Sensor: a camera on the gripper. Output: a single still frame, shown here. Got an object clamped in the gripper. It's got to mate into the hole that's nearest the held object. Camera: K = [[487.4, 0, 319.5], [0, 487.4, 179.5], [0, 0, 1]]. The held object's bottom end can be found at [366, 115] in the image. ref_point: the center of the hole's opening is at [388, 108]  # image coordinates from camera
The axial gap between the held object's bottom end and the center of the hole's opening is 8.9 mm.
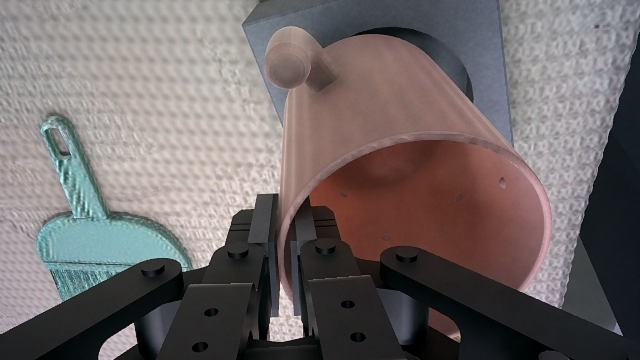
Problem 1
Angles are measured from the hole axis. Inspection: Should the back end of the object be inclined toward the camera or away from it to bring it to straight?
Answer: The back end should be inclined 4.4° away from the camera.
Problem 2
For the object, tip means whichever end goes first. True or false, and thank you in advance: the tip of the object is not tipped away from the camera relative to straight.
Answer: False
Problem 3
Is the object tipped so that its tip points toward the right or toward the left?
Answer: Its tip points toward the left.
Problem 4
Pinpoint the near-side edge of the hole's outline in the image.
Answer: [395, 26]
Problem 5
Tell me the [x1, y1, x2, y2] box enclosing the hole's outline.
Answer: [306, 27, 473, 175]
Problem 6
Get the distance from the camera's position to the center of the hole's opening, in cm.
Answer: 23.3 cm
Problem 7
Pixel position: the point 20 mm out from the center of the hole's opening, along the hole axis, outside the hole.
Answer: [387, 130]
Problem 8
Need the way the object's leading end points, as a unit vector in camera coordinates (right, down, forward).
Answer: [-0.06, -0.53, 0.85]
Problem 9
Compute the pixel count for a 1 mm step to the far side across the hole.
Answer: 1.9
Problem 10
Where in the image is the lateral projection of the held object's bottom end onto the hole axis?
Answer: [387, 117]
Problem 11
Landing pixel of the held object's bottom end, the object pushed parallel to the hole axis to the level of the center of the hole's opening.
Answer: [367, 106]
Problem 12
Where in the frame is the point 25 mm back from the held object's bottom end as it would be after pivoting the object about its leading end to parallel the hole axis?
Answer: [362, 144]
